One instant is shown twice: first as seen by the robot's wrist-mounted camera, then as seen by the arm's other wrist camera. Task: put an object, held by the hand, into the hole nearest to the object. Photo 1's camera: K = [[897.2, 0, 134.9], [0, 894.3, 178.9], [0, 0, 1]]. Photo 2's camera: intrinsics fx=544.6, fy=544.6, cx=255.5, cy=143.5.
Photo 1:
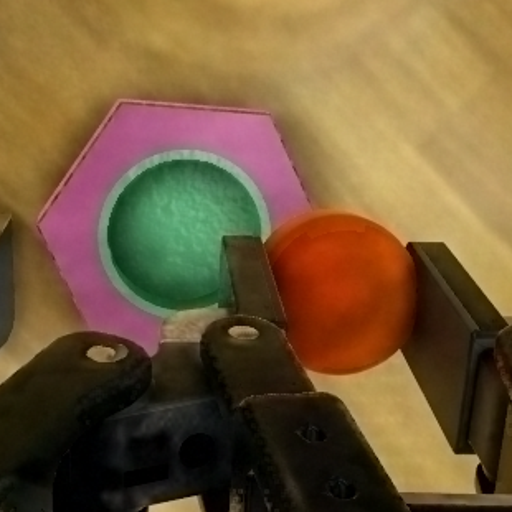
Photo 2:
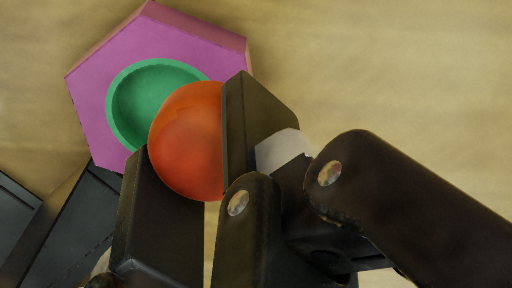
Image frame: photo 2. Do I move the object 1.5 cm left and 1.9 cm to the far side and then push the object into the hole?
No. Tilt the object's tail end 4 degrees right, pivoting on its leading end. Then make that move, and push it straight in.
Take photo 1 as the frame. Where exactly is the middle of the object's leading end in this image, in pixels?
(326, 285)
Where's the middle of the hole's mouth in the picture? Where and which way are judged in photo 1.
(184, 235)
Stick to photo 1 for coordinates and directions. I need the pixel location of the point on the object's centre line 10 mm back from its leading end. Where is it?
(339, 295)
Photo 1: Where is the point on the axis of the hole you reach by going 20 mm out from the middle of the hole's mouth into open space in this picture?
(195, 254)
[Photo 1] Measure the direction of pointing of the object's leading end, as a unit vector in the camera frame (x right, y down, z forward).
[-0.02, -0.07, 1.00]
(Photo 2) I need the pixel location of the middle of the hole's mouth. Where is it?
(165, 114)
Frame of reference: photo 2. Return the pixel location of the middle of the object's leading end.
(212, 131)
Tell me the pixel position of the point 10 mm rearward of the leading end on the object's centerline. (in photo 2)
(206, 150)
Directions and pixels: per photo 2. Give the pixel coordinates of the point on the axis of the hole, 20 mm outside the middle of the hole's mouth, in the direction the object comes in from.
(154, 145)
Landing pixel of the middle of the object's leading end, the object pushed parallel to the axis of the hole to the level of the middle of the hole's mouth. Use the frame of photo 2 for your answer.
(222, 76)
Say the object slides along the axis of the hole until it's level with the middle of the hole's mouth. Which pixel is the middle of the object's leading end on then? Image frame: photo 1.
(286, 248)
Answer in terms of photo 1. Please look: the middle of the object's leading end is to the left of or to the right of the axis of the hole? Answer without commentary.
Right
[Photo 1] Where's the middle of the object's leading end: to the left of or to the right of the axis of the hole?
Right
